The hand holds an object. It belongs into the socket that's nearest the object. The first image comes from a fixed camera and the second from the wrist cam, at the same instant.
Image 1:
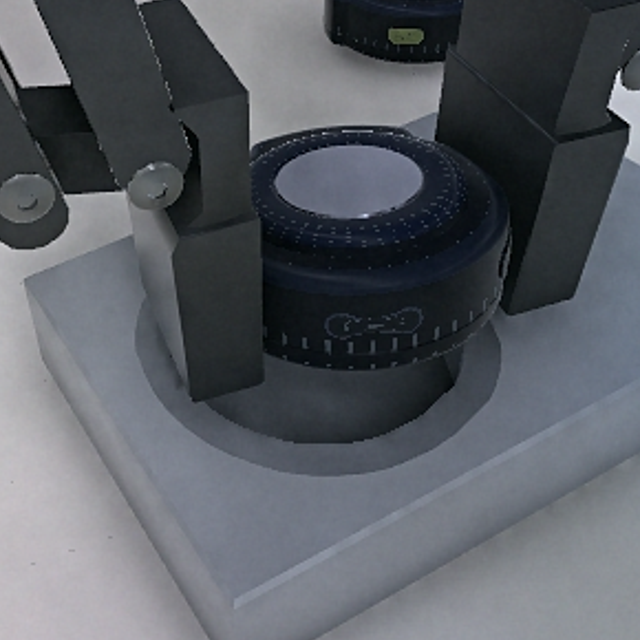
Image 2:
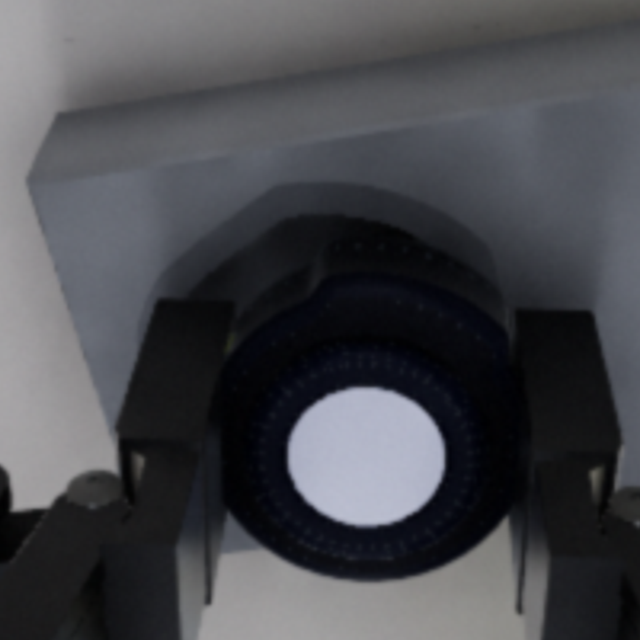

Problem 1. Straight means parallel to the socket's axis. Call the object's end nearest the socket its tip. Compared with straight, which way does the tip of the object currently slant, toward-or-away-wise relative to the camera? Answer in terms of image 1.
Toward the camera
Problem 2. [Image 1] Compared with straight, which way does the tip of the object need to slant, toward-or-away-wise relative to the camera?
Away from the camera
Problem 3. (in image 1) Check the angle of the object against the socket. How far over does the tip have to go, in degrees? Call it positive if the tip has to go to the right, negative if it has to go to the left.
-4°
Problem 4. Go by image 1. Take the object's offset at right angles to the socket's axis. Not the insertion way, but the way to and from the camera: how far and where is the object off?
2.3 mm too far from the camera
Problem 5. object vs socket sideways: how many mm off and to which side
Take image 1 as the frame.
3.6 mm, right
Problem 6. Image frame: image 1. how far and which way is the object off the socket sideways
3.6 mm right
